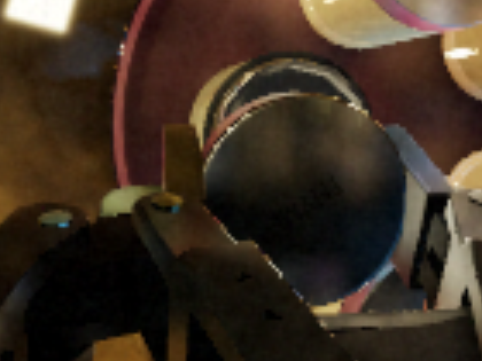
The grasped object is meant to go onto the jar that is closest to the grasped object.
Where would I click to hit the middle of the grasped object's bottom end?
[292, 194]

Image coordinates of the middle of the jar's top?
[298, 141]

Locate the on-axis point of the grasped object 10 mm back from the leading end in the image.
[302, 202]

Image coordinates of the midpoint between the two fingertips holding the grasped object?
[280, 163]

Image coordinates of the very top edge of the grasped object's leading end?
[293, 92]

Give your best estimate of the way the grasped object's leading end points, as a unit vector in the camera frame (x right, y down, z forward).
[-0.01, -0.01, 1.00]

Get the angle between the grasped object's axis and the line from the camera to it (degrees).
14°

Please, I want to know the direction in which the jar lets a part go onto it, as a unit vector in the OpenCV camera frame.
[0.00, 0.00, 1.00]

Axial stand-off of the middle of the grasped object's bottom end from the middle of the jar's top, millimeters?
Can't tell exactly when looking along the axis: probably 11 to 30 mm. A look from the side would settle it.

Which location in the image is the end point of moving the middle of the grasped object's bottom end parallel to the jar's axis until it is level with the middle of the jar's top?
[281, 186]

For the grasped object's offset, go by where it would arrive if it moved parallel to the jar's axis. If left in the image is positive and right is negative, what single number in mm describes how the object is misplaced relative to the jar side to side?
+4 mm

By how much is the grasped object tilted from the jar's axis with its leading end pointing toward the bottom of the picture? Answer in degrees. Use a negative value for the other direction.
-1

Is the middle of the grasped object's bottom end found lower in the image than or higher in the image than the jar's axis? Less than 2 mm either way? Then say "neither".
lower

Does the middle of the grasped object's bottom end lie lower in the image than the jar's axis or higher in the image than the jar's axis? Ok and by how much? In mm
lower, 10 mm
